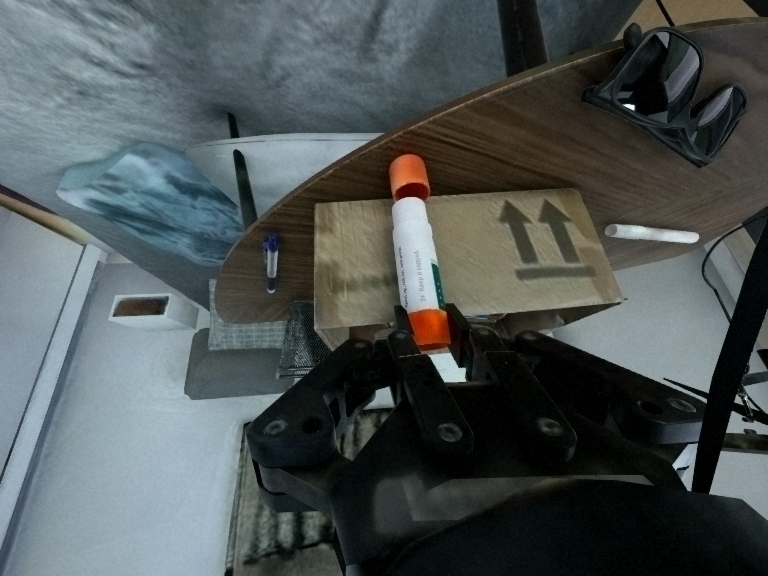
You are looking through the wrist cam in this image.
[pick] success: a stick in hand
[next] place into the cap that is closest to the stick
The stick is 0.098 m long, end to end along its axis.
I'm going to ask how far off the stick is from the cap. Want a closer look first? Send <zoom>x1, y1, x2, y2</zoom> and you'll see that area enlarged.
<zoom>250, 90, 470, 310</zoom>
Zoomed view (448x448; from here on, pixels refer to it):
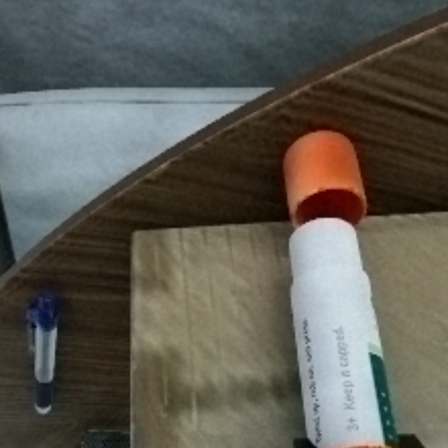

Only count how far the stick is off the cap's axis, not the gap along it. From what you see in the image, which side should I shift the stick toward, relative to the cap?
The right

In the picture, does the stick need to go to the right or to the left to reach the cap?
It needs to go to the right.

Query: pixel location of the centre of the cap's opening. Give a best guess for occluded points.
(328, 214)

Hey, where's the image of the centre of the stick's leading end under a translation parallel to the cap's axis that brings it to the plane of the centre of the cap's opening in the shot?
(320, 226)

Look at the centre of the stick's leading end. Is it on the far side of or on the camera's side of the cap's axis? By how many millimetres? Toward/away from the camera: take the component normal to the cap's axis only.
far side, 5 mm

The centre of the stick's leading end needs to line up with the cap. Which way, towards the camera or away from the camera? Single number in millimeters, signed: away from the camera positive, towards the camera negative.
-5

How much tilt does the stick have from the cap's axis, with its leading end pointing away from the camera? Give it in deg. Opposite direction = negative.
1

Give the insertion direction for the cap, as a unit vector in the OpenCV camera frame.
[-0.11, -0.92, 0.37]

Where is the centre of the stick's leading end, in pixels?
(322, 241)

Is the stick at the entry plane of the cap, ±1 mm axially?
no

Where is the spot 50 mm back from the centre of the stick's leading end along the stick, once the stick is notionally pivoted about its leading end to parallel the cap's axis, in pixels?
(344, 370)

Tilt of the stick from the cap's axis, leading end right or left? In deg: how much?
right, 1 degree

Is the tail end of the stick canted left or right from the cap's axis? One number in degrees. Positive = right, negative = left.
-1

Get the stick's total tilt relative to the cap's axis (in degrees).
1 degree
